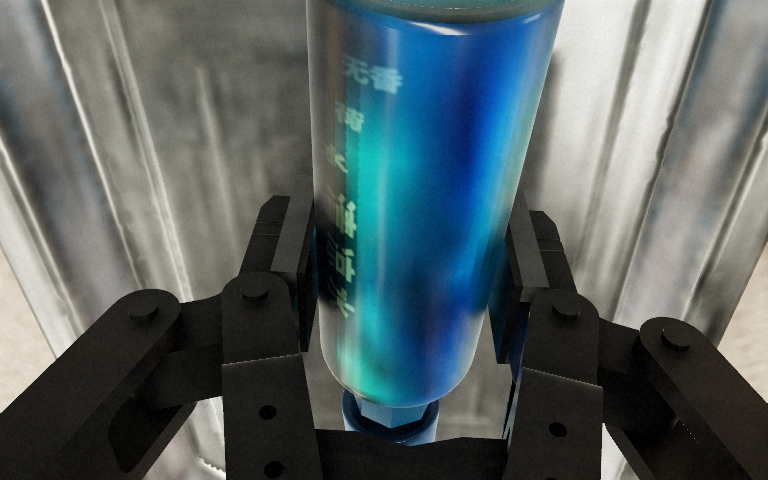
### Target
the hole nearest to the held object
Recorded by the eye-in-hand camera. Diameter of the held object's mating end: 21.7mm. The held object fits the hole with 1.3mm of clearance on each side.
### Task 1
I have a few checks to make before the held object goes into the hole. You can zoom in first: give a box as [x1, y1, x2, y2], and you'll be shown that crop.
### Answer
[140, 90, 530, 480]
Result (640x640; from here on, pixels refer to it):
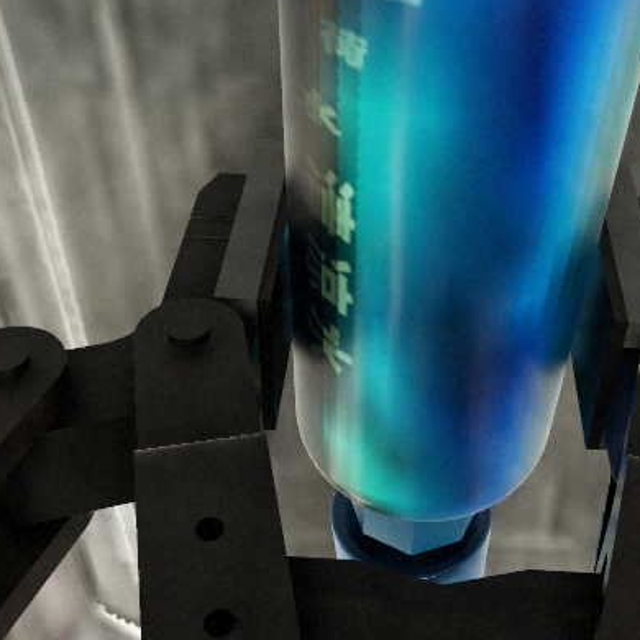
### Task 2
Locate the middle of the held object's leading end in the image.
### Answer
(414, 493)
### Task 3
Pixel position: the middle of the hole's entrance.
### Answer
(411, 508)
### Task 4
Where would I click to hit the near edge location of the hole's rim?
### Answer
(411, 568)
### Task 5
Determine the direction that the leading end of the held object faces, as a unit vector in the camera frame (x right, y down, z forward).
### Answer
[-0.05, 0.70, 0.72]
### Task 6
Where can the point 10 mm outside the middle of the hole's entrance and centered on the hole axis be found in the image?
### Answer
(411, 472)
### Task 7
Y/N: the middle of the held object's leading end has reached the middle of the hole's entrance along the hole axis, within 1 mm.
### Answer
no
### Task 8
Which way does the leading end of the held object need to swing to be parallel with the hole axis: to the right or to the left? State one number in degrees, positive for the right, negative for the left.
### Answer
+3
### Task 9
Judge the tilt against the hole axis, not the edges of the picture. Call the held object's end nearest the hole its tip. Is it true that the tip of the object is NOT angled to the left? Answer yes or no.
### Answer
no
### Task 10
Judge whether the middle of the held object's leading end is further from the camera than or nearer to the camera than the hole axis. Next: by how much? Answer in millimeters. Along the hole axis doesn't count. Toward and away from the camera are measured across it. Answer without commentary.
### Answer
1.7 mm nearer
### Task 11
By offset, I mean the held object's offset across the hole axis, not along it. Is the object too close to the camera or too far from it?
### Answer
Too close
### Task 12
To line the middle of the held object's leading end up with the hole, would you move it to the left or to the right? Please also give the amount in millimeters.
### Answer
0.5 mm left
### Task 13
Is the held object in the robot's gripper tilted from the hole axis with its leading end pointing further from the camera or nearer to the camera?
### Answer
further
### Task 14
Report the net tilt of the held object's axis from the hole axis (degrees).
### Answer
8
